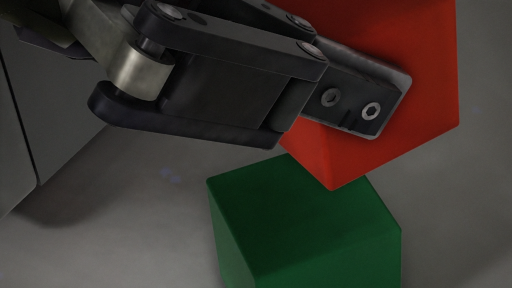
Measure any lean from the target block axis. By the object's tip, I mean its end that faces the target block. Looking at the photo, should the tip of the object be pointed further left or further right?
It should be pointed further left.

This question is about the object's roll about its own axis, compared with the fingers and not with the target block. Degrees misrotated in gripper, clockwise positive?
-7.9°

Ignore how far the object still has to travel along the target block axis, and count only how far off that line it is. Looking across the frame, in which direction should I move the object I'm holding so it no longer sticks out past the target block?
To the left.

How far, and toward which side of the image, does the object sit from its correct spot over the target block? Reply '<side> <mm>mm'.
right 18.0mm

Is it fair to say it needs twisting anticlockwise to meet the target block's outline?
No

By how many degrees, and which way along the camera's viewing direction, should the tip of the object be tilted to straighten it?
3.2° away from the camera

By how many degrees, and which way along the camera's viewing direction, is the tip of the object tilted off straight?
3.2° toward the camera

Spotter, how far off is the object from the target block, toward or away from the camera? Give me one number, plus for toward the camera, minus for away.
-16.6 mm

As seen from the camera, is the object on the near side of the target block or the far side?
far
